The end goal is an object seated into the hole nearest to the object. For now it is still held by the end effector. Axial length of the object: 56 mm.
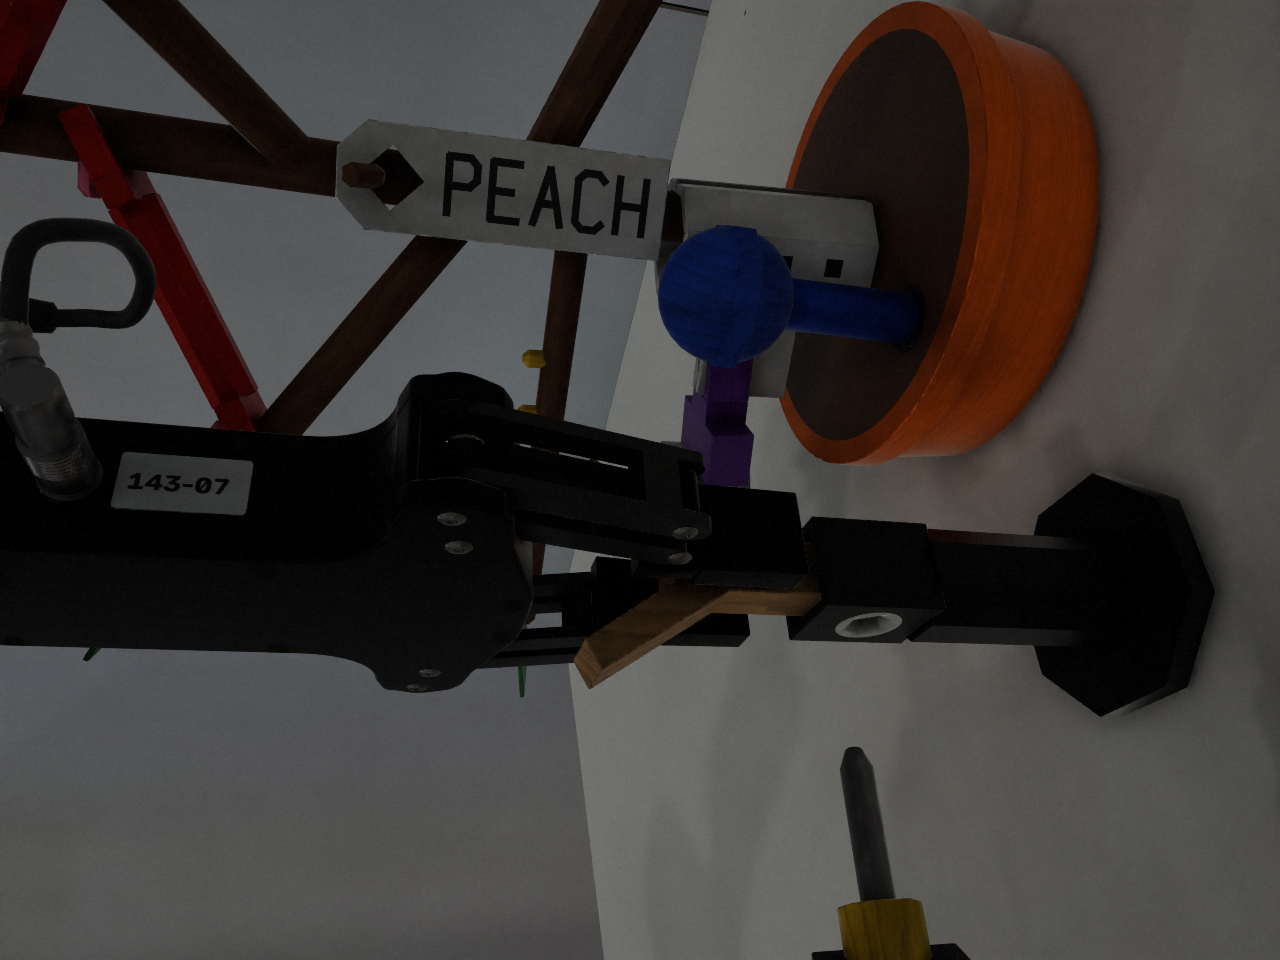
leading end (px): (853, 748)
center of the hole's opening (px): (868, 625)
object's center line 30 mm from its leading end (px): (880, 914)
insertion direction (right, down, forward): [-0.07, -0.87, 0.50]
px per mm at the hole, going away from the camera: 1.6
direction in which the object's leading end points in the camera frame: [-0.06, -0.86, 0.50]
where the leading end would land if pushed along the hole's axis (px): (830, 623)
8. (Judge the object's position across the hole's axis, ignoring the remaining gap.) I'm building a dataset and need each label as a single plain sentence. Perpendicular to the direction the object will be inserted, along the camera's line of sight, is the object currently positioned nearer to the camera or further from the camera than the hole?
It is positioned nearer to the camera.
